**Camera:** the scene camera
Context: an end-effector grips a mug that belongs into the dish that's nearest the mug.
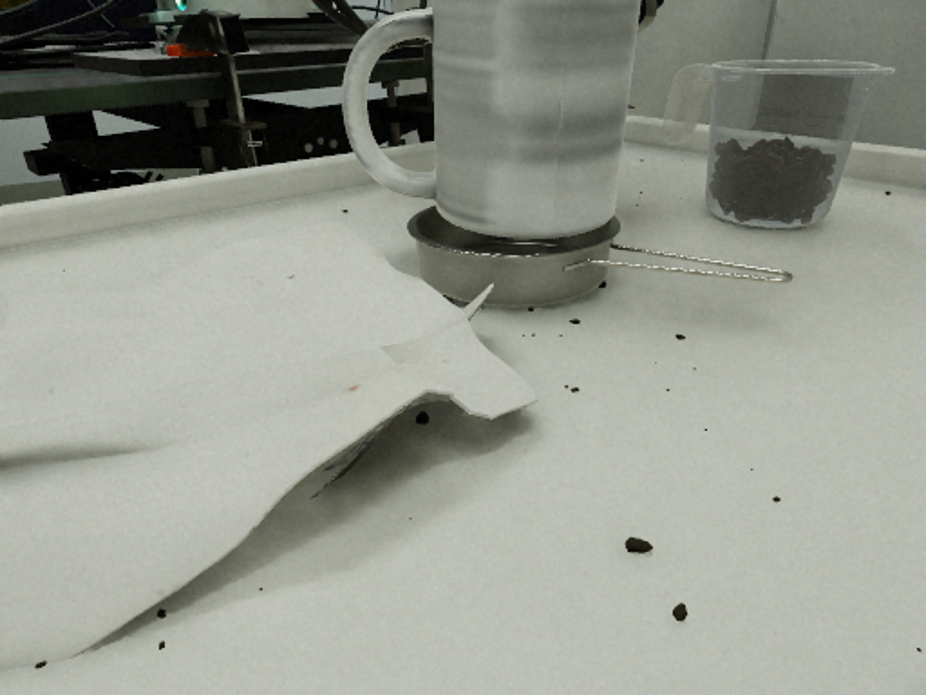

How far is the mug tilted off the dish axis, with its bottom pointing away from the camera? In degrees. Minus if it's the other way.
4
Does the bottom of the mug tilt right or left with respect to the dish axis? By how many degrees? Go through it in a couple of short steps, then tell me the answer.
Bottom at (524, 207)
50 mm back along its center line: (530, 93)
If it were straight, that would be at (526, 92)
The difference has a component of 3.3 px right
At about 2.36 px/mm, that's 3.3 / 2.36 = 1.4 mm
Its tail end leans asin(1.4 / 50) = 2° that way, so its bottom points left
So: left, 2°
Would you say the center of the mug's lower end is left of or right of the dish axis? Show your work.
Bottom at (524, 207), dish at (512, 220)
Gap along the axis ≈ 5.7 mm
Pushed straight in, it lands at (524, 219)
Its miss has a component of 11.3 px right
Scale that way ≈ 2.15 px/mm
Offset = 11.3 / 2.15 = 5.3 mm
So: right
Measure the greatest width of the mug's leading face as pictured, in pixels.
177 px
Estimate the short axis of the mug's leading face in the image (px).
58 px
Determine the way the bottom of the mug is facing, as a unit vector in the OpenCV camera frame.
[0.00, 0.86, 0.51]
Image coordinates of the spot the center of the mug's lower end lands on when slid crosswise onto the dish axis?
(512, 208)
